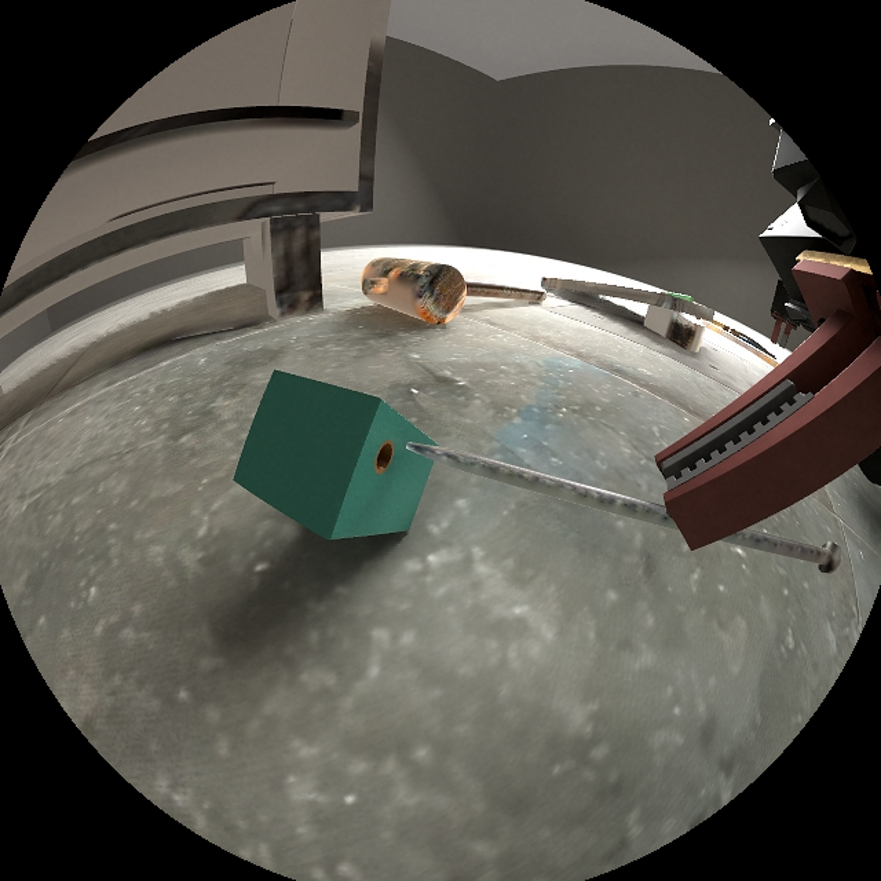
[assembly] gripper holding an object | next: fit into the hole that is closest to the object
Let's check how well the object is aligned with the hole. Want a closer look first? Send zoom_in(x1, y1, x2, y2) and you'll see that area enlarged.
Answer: zoom_in(300, 380, 480, 560)
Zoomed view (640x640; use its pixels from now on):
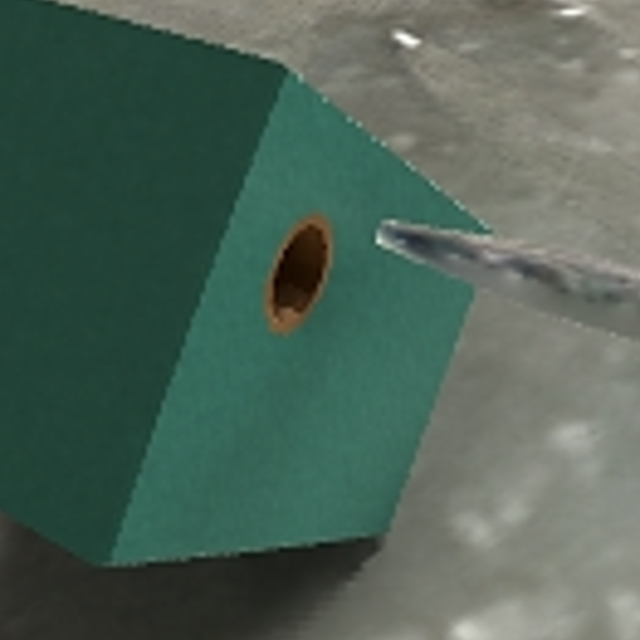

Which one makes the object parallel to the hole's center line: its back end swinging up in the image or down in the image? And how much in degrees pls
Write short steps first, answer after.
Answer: Leading end at (382, 232)
10 mm back along its center line: (499, 266)
If it were straight, that would be at (498, 271)
The difference has a component of 5.3 px up in the image
At about 13.23 px/mm, that's 5.3 / 13.23 = 0.4 mm
Its back end leans asin(0.4 / 10) = 2° that way, so its leading end points down in the image
So: Down, 2°

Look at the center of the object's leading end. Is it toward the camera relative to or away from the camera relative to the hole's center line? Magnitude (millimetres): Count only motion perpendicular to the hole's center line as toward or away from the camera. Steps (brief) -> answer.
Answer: Leading end at (382, 232), hole at (299, 274)
Gap along the axis ≈ 1.5 mm
Pushed straight in, it lands at (365, 227)
Its miss has a component of 46.8 px away from the camera
Scale that way ≈ 5.61 px/mm
Offset = 46.8 / 5.61 = 8.3 mm
So: Away, 8.3 mm

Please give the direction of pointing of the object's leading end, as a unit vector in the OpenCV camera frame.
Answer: [-0.92, -0.25, 0.31]

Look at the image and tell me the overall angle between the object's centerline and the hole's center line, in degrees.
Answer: 2°
